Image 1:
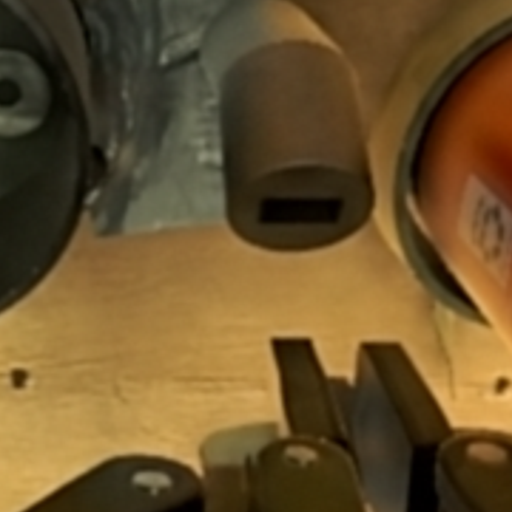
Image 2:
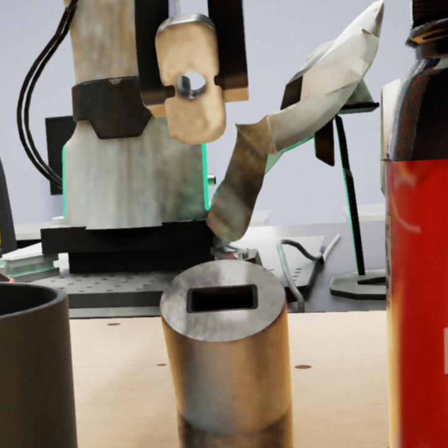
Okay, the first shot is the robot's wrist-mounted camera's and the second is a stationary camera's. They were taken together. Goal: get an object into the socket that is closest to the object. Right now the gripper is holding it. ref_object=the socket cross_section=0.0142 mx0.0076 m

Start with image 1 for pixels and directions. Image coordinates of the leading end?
[319, 382]

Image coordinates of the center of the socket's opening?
[300, 211]

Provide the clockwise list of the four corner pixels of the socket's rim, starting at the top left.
[266, 199], [339, 199], [333, 222], [261, 222]

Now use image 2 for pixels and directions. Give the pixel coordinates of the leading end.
[200, 139]

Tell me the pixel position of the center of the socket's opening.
[221, 298]

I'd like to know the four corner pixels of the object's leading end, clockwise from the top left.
[177, 137], [224, 131], [223, 142], [175, 147]

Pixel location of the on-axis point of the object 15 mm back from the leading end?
[190, 70]

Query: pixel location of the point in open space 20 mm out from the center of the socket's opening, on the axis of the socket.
[213, 229]

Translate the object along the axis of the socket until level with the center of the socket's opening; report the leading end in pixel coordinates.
[218, 286]

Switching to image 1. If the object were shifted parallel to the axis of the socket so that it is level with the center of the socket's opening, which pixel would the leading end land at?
[298, 197]

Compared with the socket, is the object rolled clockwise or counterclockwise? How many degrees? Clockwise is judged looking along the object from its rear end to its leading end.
1° clockwise

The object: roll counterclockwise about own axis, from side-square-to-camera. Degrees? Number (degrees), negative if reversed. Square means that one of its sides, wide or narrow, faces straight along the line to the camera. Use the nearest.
-13

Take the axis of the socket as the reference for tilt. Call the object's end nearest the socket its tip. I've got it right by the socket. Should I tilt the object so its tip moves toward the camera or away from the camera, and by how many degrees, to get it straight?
Tip toward the camera, 6°

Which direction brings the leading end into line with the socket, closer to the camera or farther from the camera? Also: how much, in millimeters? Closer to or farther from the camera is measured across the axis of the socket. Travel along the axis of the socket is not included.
4.5 mm farther

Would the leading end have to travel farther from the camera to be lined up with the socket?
yes

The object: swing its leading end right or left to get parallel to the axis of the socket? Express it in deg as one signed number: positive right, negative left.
0
